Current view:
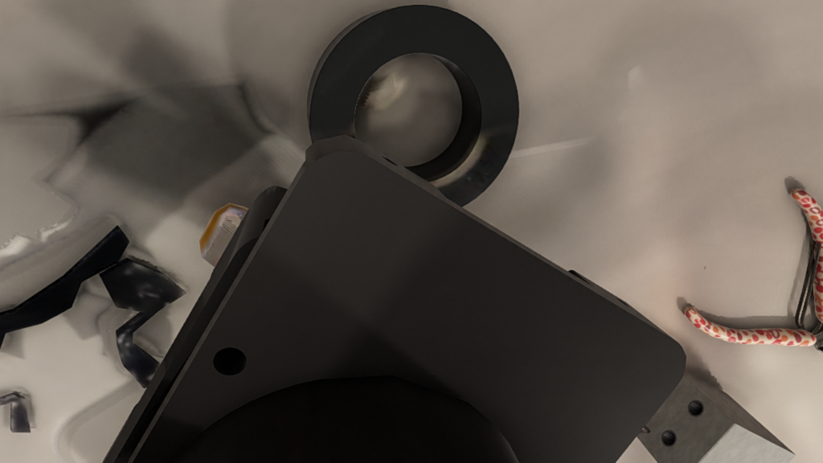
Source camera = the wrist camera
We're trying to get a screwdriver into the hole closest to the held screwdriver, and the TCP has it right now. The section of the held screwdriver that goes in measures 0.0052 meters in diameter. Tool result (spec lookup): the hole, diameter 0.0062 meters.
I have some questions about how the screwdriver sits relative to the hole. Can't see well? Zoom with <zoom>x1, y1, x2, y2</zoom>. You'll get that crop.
<zoom>640, 363, 740, 463</zoom>
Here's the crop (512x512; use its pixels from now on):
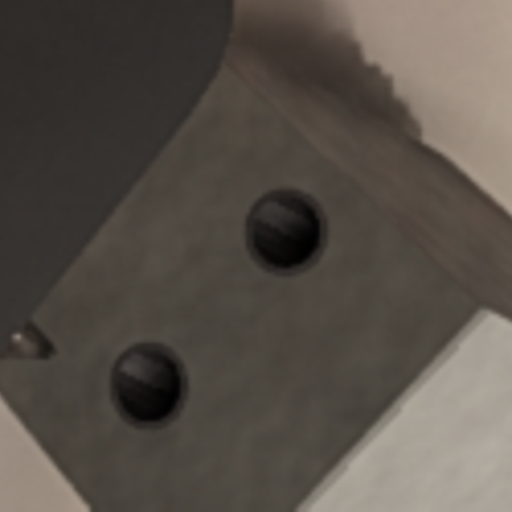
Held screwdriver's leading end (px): [49, 350]
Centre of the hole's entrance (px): [148, 385]
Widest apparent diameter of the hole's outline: 73 px
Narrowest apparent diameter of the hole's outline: 64 px
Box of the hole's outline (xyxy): [116, 349, 180, 422]
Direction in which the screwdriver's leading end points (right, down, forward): [0.81, 0.44, 0.38]
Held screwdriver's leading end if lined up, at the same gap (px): [54, 341]
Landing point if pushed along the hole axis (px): [144, 394]
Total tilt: 0°
